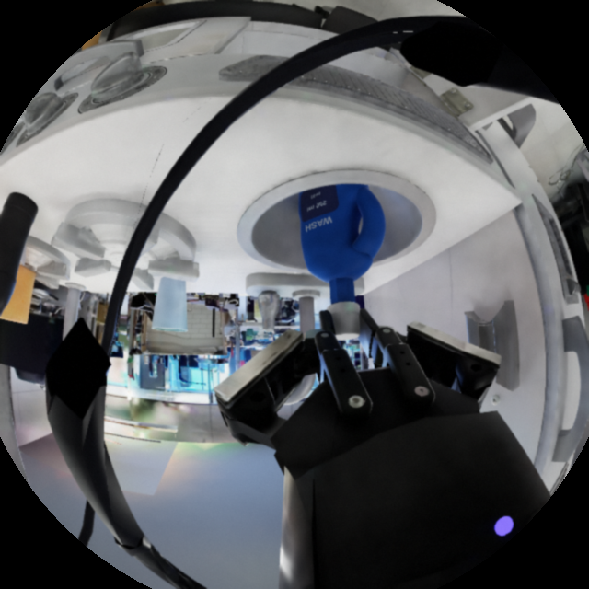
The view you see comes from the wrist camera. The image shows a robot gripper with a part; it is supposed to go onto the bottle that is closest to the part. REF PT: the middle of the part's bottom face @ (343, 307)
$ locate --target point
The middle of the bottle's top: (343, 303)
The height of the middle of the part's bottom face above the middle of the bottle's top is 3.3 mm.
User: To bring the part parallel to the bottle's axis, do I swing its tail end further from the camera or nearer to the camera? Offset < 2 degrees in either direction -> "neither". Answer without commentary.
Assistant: further
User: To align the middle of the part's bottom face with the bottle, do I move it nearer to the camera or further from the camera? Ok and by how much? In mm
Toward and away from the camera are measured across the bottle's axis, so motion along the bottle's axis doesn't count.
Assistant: Hard to tell from this view: somewhere between 6 mm nearer and 11 mm further. A closer look or another angle would help.
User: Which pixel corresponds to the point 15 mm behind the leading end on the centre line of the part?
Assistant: (344, 326)
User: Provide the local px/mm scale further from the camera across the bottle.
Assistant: 0.2
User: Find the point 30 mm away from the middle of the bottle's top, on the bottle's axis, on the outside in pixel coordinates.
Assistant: (345, 343)
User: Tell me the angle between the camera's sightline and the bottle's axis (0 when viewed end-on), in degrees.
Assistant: 79
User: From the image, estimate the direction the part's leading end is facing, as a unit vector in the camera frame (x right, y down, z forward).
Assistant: [-0.01, -0.92, 0.40]
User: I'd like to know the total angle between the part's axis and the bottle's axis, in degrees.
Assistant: 10
